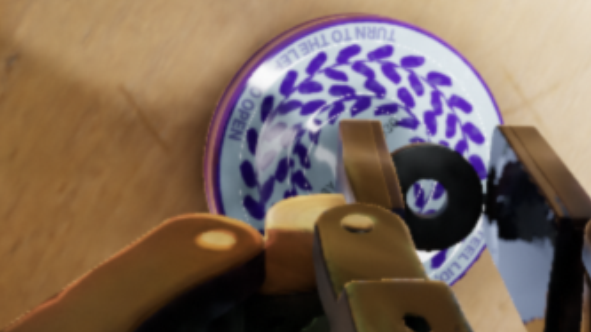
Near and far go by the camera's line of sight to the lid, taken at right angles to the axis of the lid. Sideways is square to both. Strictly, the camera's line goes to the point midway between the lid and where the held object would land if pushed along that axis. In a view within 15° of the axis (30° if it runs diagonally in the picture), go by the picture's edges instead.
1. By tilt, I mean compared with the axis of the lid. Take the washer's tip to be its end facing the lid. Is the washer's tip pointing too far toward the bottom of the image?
No
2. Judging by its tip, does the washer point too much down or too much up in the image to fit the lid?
up
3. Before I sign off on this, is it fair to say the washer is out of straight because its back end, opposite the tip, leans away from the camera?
No
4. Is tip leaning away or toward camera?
away
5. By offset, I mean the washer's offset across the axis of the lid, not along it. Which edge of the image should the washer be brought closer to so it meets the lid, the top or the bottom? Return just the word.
bottom
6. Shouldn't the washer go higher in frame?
No
